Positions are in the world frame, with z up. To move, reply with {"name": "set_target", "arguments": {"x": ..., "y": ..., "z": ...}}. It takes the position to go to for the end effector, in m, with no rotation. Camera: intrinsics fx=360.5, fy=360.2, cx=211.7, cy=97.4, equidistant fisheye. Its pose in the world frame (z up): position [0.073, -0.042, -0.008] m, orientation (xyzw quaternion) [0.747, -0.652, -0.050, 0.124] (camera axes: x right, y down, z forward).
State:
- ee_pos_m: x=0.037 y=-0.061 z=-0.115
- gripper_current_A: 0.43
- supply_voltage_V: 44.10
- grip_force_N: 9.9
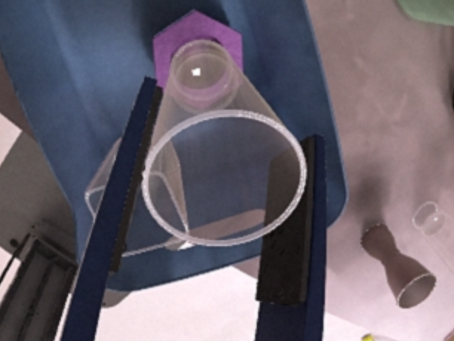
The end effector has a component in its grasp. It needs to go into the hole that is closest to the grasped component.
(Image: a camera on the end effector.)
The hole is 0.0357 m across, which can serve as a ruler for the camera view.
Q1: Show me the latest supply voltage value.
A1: 44.10 V
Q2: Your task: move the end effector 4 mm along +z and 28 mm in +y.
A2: {"name": "set_target", "arguments": {"x": 0.037, "y": -0.033, "z": -0.111}}
